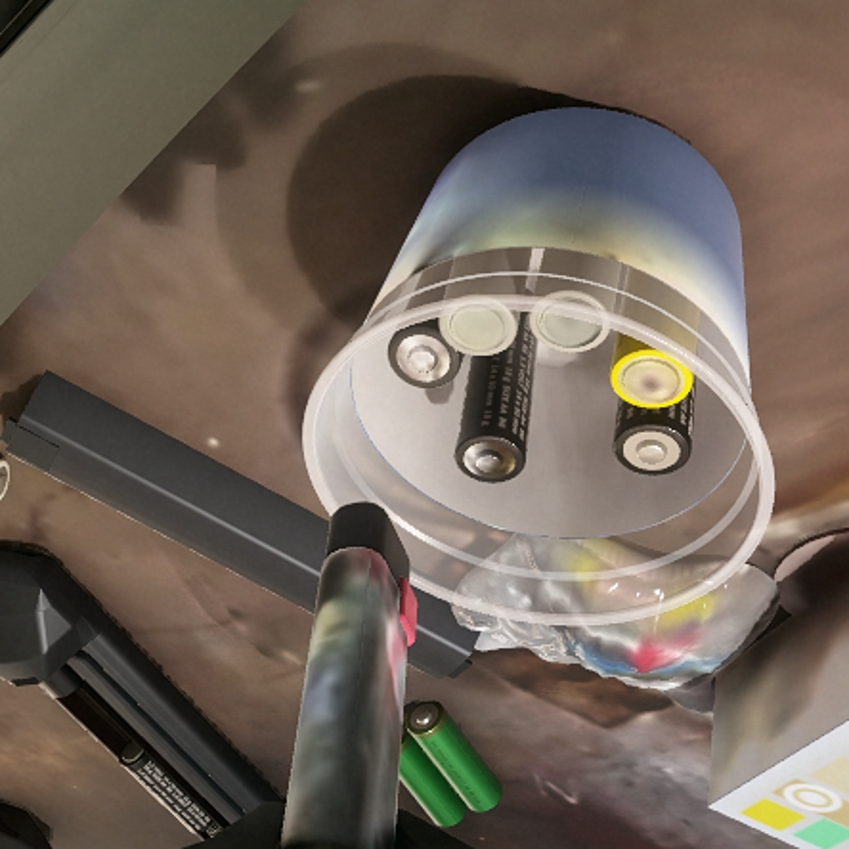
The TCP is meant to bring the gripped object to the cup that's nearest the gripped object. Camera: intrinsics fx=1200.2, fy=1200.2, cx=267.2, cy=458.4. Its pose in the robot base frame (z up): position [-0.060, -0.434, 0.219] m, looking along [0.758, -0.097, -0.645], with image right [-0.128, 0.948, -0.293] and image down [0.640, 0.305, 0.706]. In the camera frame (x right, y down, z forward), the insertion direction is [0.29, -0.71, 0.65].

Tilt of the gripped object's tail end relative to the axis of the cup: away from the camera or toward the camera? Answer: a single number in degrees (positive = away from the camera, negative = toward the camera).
-8

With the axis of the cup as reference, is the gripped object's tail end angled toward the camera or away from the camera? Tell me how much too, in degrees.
toward, 8°

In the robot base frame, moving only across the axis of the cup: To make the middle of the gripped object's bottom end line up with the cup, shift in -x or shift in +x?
+x

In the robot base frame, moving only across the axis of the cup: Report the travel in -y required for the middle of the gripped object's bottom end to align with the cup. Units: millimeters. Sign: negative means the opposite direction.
-22.7

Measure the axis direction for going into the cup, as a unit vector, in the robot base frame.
[0.00, 0.00, -1.00]

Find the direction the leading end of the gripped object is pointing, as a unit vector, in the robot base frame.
[0.15, -0.14, -0.98]

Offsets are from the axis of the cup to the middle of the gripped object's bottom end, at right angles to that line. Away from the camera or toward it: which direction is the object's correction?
Away from the camera.
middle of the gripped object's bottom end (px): (371, 540)
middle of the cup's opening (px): (523, 483)
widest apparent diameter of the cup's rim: 449 px
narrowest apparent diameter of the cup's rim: 300 px
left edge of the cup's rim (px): (314, 429)
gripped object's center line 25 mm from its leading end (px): (357, 668)
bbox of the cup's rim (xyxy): [314, 311, 758, 618]
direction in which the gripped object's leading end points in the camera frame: [0.14, -0.63, 0.76]
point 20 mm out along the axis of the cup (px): (505, 569)
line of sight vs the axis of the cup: 47°
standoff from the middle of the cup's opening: 35.2 mm
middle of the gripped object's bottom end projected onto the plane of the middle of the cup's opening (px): (420, 383)
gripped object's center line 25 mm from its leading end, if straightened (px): (327, 677)
